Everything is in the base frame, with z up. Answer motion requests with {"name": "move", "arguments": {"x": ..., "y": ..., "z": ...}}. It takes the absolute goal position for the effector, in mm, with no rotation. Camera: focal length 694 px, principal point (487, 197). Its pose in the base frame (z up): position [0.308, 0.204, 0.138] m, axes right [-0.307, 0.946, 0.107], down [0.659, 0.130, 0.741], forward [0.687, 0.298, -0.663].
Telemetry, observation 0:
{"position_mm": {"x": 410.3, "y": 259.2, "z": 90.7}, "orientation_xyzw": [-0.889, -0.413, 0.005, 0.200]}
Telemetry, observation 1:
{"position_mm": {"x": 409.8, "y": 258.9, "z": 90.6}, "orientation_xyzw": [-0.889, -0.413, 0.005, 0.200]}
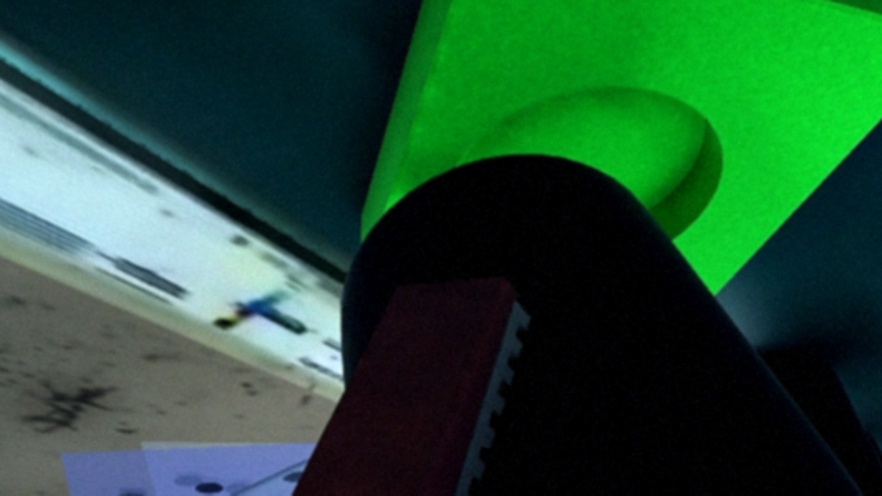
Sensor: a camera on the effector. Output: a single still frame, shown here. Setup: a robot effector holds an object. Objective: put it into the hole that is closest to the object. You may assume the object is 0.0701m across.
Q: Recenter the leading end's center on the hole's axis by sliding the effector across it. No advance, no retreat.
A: {"name": "move", "arguments": {"x": 408.3, "y": 284.9, "z": 90.6}}
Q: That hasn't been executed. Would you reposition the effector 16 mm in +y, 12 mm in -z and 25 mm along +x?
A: {"name": "move", "arguments": {"x": 434.8, "y": 274.9, "z": 78.6}}
